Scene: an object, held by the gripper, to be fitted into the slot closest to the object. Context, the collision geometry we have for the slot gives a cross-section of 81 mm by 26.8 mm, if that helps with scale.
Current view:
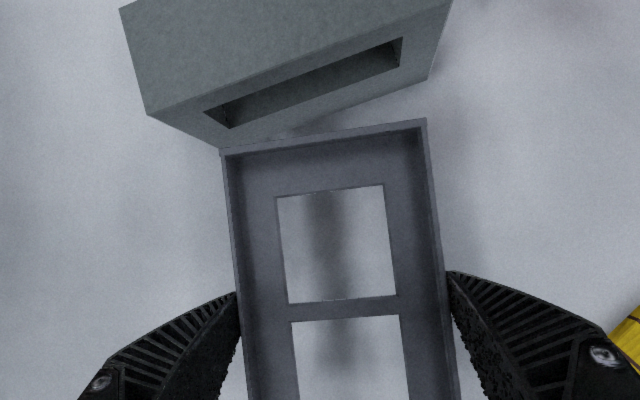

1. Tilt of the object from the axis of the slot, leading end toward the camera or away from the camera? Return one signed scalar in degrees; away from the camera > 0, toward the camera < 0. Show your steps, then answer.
If it were straight, the object would be seen about 75° from end-on
It's seen about 79° from end-on
Its back end leans 79 - 75 = 4° away from the camera, so its leading end points toward the camera
So: -4
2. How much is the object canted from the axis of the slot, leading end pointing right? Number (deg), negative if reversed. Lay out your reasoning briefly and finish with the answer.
Leading end at (322, 139)
50 mm back along its center line: (337, 261)
If it were straight, that would be at (360, 258)
The difference has a component of 23.5 px left
At about 2.52 px/mm, that's 23.5 / 2.52 = 9.3 mm
Its back end leans asin(9.3 / 50) = 11° that way, so its leading end points right
So: 11
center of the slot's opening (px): (305, 88)
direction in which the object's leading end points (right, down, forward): [-0.12, -0.99, 0.03]
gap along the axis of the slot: 22.7 mm
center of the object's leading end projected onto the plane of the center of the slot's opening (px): (306, 87)
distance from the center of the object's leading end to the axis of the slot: 0.3 mm
